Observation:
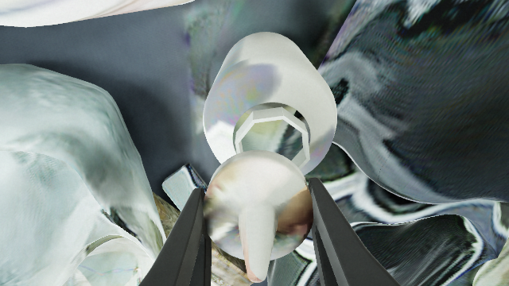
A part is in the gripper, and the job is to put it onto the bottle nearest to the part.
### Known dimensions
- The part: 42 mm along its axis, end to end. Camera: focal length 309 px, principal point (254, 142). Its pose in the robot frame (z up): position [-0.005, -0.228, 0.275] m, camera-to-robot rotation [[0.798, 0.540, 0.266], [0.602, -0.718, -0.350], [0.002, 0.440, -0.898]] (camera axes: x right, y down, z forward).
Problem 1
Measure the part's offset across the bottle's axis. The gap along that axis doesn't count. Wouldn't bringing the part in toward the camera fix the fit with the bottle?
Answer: Yes
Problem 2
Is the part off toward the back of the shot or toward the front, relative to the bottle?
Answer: Toward the back
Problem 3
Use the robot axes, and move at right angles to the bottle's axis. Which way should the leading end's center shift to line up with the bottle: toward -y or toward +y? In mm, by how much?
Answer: +y, 11.4 mm
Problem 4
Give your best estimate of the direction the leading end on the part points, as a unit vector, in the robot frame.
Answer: [0.10, -0.10, -0.99]
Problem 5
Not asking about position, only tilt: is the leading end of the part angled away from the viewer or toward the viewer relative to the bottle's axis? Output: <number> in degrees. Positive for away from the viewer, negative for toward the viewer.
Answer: 8
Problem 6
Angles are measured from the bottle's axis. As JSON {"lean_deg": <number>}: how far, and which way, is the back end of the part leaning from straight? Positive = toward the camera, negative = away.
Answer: {"lean_deg": 8}
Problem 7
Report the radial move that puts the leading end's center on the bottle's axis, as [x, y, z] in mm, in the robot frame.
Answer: [-0.8, 11.4, 0.0]
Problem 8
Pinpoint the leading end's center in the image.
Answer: (258, 196)
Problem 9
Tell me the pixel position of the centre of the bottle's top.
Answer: (273, 151)
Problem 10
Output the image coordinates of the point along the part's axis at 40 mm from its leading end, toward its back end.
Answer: (257, 272)
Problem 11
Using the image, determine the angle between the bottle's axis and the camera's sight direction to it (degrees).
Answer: 28°
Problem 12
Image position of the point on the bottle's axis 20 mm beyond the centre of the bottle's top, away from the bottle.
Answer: (276, 177)
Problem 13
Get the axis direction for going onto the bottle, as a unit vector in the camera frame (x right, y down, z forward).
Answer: [0.00, -0.44, 0.90]
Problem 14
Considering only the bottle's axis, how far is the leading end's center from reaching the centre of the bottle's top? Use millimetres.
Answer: 17.7 mm
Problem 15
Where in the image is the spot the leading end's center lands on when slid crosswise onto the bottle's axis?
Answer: (275, 174)
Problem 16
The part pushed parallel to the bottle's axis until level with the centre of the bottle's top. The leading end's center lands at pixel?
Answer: (257, 171)
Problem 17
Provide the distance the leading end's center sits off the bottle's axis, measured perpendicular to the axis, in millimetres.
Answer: 11.5 mm
